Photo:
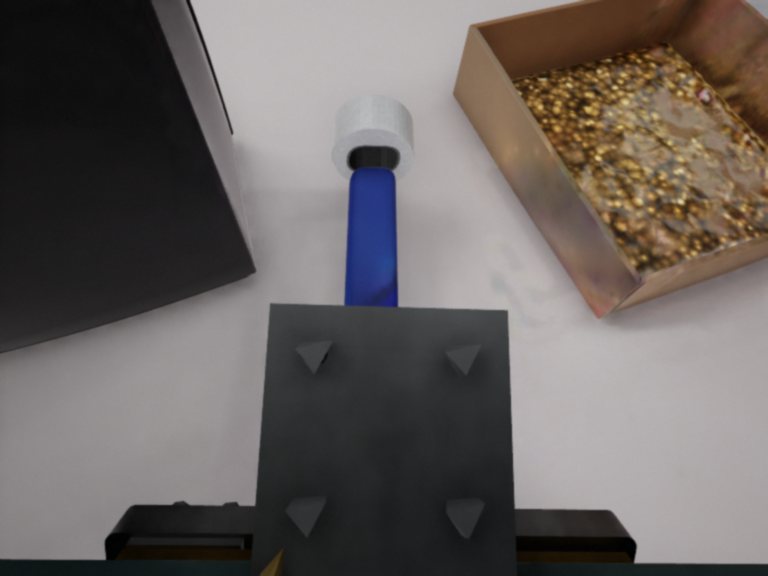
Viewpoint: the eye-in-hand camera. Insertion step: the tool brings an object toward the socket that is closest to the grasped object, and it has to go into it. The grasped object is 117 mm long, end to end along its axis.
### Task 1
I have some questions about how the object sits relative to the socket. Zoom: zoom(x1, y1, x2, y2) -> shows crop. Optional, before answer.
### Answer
zoom(250, 80, 480, 310)
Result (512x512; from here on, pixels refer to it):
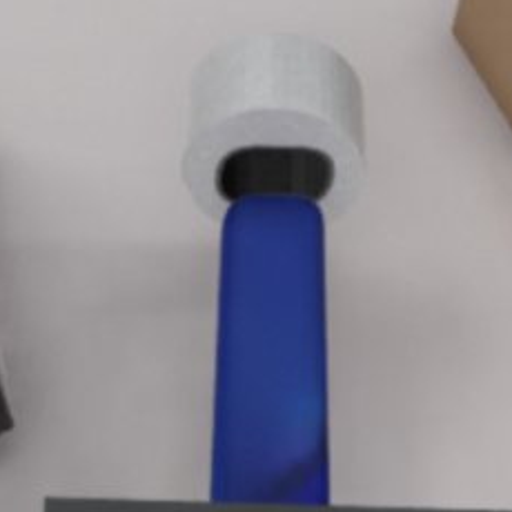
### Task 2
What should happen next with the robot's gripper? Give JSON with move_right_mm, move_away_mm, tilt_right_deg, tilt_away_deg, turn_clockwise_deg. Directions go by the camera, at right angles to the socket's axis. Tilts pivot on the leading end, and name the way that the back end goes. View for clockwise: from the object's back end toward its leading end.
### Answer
{"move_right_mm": 0.3, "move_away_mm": -6.4, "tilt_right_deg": 0, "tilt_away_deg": 1, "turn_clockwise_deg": 0}
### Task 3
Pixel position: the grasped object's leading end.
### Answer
[272, 207]
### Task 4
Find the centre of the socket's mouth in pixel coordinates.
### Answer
[274, 177]
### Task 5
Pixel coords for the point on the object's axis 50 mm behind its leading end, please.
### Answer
[270, 440]
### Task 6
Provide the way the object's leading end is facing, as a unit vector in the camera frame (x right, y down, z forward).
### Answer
[0.00, -0.88, 0.48]
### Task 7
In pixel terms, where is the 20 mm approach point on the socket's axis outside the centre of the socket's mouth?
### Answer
[274, 266]
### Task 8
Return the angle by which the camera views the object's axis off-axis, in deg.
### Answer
48 degrees
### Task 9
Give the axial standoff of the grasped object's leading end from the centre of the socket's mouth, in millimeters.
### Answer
1.3 mm
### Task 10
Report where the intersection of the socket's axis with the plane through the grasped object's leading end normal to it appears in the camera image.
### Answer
[274, 183]
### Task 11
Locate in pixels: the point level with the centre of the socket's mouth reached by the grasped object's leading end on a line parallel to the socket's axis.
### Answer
[272, 201]
